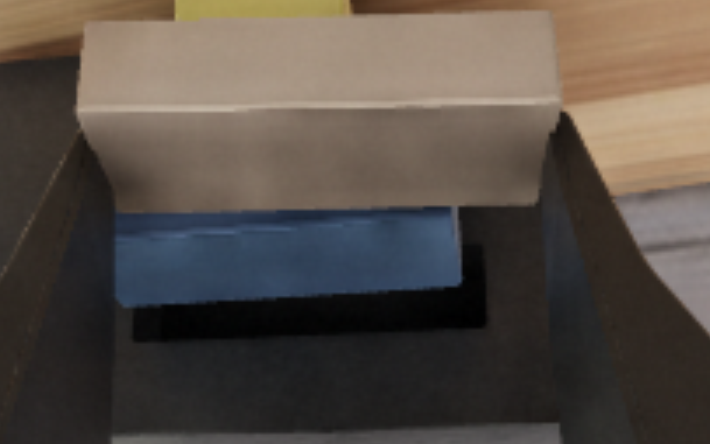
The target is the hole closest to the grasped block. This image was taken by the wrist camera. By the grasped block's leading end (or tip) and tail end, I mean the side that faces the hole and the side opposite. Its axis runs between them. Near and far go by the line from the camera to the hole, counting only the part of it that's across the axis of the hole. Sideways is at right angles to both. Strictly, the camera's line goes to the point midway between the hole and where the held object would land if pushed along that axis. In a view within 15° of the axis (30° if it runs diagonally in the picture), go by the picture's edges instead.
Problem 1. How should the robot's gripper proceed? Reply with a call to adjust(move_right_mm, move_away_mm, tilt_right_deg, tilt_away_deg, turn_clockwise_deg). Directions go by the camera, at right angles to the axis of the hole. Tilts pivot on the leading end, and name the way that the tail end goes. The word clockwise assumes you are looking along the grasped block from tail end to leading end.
adjust(-10.4, -0.3, -7, 1, 1)
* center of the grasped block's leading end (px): [323, 168]
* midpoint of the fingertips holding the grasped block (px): [329, 153]
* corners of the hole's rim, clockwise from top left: [137, 260], [483, 242], [488, 329], [130, 342]
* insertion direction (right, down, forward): [0.20, 0.46, 0.87]
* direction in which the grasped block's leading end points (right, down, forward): [0.07, 0.49, 0.87]
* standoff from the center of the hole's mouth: 38.1 mm
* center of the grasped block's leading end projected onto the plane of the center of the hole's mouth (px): [360, 267]
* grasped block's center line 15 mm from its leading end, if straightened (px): [305, 118]
